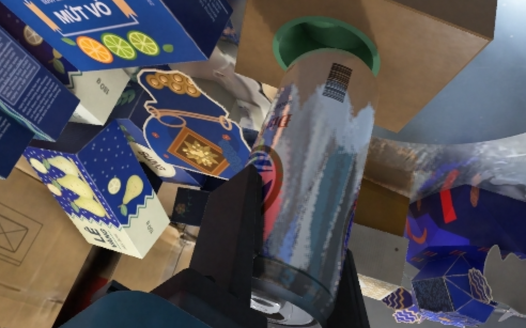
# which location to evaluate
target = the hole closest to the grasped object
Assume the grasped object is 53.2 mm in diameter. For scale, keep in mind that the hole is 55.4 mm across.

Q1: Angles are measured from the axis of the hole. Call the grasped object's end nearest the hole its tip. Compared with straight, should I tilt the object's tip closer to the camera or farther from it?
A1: Closer to the camera.
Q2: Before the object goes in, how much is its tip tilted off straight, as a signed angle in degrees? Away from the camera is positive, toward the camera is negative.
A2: +12°
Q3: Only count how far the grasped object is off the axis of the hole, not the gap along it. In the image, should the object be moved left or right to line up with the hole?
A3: Left
